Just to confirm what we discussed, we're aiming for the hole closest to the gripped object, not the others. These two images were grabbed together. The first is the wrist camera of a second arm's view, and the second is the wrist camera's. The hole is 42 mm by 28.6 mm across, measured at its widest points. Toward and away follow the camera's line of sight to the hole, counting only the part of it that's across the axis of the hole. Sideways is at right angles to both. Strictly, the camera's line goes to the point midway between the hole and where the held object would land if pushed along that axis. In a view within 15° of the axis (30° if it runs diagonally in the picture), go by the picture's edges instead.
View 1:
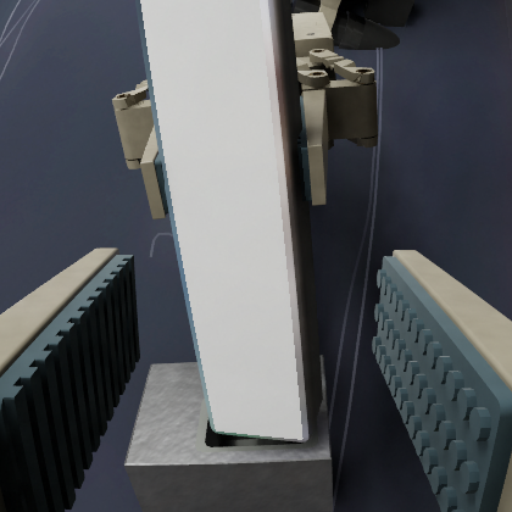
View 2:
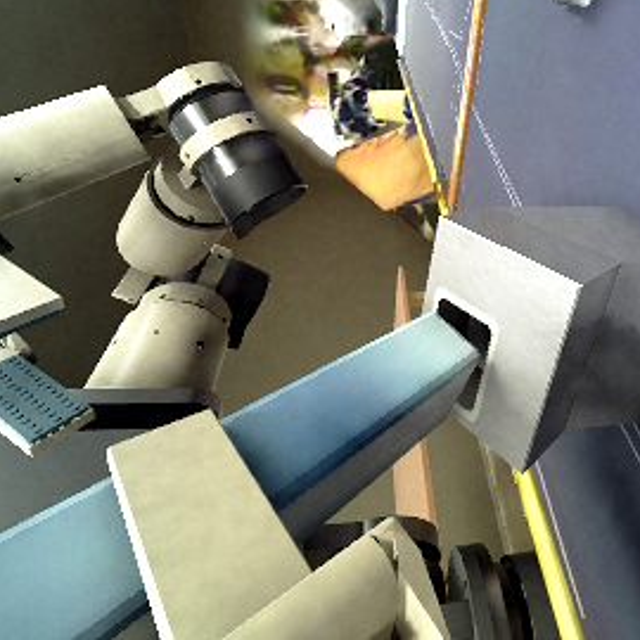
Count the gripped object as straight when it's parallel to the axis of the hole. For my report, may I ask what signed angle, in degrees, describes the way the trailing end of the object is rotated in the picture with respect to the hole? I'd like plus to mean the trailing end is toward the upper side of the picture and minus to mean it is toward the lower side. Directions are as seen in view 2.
-3°
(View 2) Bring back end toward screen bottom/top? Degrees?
Toward screen top, 3°
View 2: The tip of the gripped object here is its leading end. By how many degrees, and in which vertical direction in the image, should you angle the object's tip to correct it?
3° down
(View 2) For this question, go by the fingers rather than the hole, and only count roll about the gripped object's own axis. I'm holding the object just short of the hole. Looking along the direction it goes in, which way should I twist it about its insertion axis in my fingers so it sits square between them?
Counterclockwise
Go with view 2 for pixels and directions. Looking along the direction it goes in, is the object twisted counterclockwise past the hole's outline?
No.
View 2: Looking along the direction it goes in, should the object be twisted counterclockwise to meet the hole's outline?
Yes.
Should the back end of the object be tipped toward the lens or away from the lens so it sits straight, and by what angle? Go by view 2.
Away from the lens, 4°
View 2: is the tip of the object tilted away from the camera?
yes
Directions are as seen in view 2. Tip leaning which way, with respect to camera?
Away from the camera.
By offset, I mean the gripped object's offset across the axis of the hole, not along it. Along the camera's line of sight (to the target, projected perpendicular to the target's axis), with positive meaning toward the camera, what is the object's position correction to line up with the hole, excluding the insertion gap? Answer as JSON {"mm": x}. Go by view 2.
{"mm": 6.1}
